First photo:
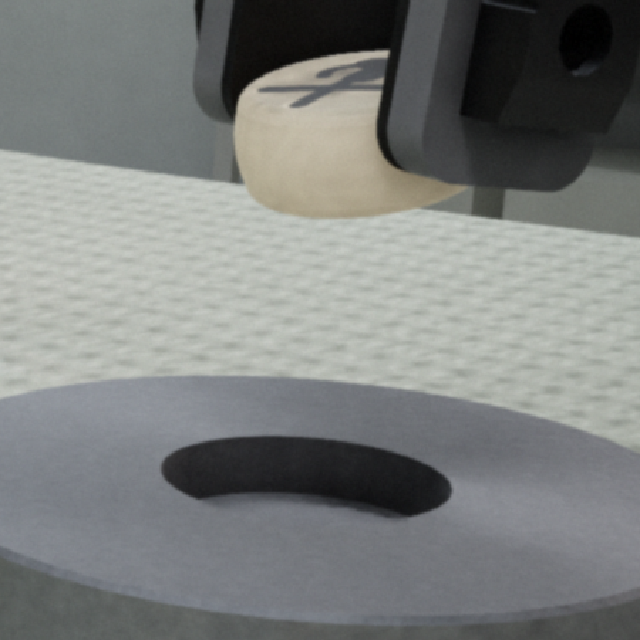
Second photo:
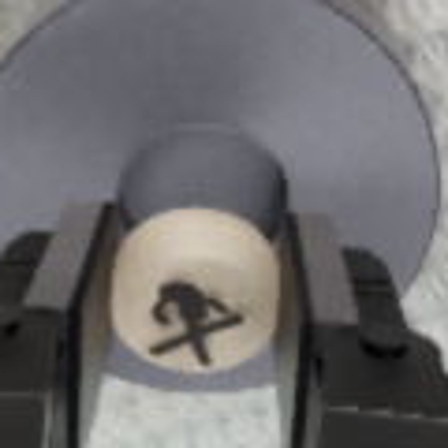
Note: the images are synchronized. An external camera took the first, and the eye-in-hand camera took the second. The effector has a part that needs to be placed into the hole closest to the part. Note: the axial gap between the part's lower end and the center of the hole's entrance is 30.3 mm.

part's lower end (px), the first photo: (365, 183)
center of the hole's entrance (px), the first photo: (305, 477)
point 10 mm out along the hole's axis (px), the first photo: (313, 383)
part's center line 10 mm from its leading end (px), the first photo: (356, 87)
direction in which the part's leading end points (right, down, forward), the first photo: [0.14, 0.91, 0.39]
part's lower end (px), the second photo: (197, 266)
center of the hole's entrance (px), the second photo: (202, 200)
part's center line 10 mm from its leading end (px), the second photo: (194, 314)
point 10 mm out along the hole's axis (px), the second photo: (200, 227)
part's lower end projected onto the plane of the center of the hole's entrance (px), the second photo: (204, 176)
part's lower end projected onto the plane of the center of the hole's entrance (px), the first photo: (340, 471)
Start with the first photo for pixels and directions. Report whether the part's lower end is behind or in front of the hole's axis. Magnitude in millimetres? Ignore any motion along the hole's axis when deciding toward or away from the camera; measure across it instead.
behind, 2.9 mm
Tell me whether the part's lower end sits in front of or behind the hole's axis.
behind
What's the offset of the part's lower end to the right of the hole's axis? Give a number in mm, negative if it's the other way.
3.5
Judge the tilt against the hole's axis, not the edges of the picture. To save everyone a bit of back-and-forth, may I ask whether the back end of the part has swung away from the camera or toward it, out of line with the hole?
Toward
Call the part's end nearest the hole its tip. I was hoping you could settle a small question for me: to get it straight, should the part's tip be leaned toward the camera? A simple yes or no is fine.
Yes
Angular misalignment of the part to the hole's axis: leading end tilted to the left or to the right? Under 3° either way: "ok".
right
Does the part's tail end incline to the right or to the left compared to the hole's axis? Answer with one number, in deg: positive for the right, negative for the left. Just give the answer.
-10
